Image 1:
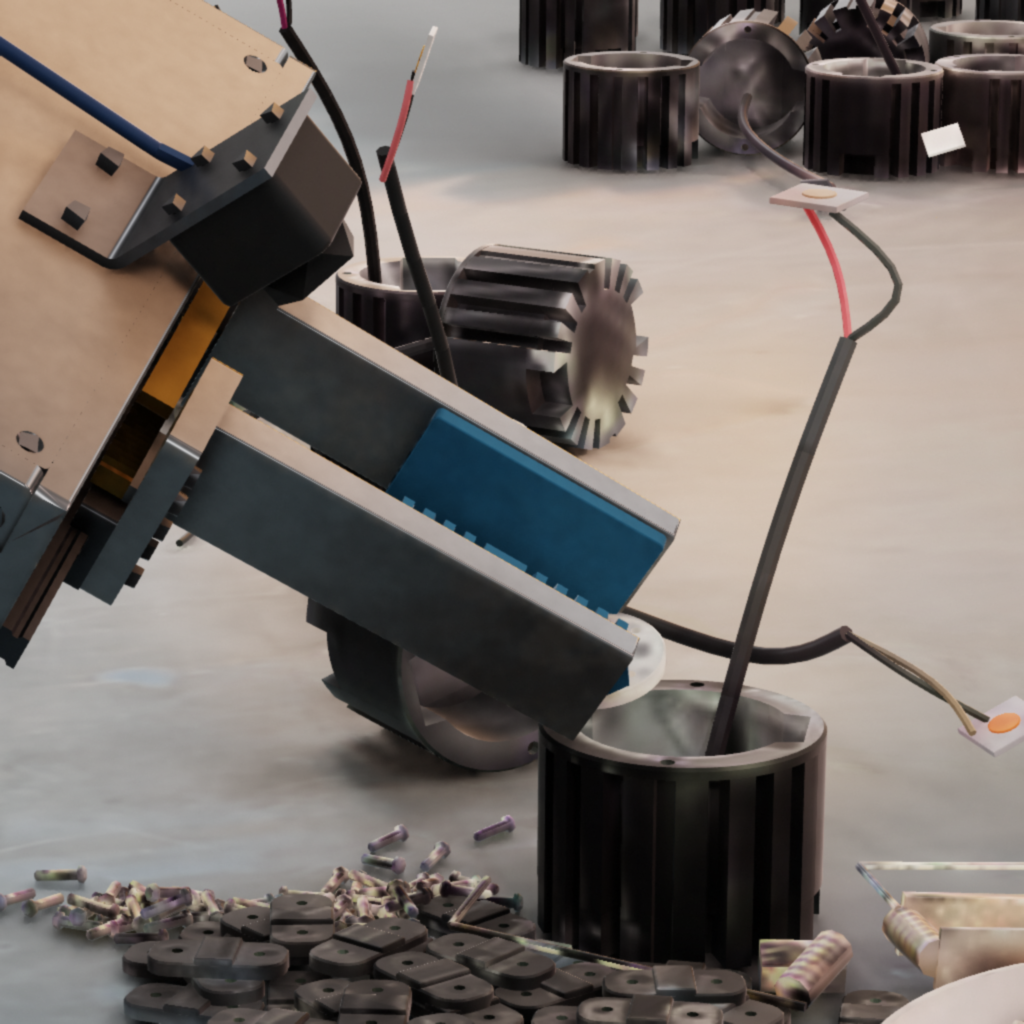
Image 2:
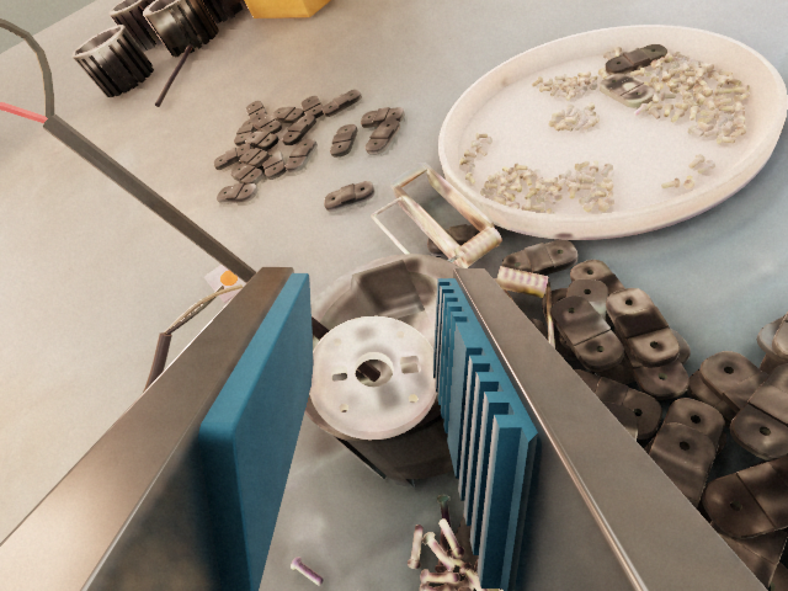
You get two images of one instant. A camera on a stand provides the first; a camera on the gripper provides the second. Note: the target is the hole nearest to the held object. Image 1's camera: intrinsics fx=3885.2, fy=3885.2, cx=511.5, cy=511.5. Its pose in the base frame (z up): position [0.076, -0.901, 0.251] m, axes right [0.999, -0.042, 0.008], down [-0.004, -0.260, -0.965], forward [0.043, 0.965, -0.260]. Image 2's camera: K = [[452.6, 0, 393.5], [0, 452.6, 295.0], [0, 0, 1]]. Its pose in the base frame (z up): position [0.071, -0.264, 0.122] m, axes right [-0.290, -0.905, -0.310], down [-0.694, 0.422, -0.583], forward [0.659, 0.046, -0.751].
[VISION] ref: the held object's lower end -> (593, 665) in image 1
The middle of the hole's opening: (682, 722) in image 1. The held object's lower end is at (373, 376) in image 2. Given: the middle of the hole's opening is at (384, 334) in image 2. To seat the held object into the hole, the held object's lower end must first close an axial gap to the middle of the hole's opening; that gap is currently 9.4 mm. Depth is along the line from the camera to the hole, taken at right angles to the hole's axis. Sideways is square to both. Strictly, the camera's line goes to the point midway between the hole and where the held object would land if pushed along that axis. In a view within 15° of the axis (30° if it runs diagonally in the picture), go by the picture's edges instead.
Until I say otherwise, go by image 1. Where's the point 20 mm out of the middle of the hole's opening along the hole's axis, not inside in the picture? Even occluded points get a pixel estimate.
(684, 613)

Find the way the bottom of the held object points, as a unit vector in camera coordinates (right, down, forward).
[0.08, 0.82, 0.56]

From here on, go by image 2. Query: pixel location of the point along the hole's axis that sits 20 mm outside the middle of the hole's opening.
(352, 283)

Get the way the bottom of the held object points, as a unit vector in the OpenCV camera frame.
[-0.03, 0.62, 0.79]

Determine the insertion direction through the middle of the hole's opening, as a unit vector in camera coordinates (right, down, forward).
[0.31, 0.58, 0.75]

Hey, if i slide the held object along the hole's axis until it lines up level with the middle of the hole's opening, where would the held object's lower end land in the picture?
(389, 395)

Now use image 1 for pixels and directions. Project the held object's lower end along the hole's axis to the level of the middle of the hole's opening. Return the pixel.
(593, 716)

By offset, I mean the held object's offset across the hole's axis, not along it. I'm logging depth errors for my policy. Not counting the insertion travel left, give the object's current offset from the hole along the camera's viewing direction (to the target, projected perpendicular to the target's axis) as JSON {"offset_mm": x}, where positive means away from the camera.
{"offset_mm": 2.4}

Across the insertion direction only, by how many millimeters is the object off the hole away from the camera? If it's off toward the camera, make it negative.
+2.4 mm

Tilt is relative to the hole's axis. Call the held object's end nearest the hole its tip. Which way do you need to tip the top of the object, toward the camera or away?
away

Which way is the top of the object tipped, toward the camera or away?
toward

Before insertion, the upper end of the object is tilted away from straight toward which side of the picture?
Left

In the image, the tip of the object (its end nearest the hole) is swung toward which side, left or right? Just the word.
right
